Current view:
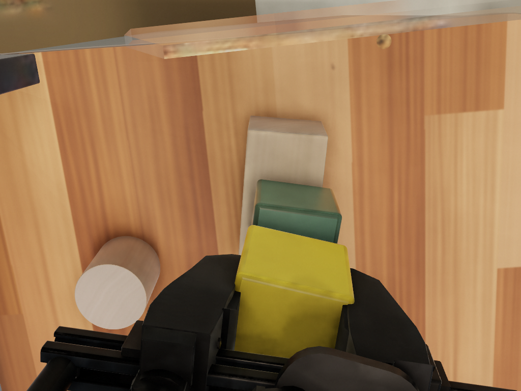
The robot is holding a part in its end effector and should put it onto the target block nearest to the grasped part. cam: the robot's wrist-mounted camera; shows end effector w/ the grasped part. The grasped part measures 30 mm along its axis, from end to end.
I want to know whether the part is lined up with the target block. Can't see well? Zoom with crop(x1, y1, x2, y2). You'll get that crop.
crop(170, 160, 400, 390)
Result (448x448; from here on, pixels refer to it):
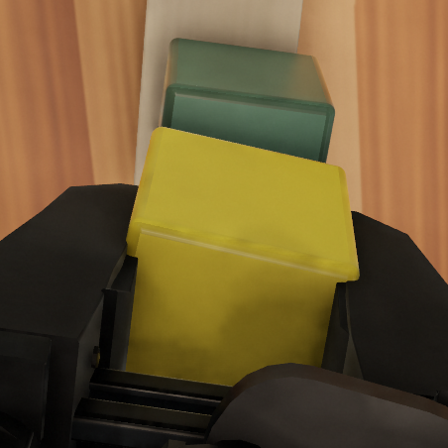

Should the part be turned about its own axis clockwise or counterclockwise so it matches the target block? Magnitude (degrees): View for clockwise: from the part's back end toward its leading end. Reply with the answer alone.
counterclockwise, 4°

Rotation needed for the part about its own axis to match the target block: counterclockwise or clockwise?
counterclockwise

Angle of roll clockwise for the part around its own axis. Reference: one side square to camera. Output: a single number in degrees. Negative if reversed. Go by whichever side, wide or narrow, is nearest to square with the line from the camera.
9

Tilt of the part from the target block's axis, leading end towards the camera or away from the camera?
towards

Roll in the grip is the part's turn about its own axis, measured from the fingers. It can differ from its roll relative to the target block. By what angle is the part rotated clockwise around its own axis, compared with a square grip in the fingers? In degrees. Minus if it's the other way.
6

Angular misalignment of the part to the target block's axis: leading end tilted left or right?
right
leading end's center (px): x=229, y=226
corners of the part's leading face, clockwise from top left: x=154, y=121, x=347, y=165, x=301, y=325, x=118, y=284
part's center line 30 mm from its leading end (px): x=221, y=339
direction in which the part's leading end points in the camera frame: [0.08, -0.34, 0.94]
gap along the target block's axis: 20 mm
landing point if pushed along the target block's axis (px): x=226, y=175
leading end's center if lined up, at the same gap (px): x=244, y=227
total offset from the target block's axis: 2 mm
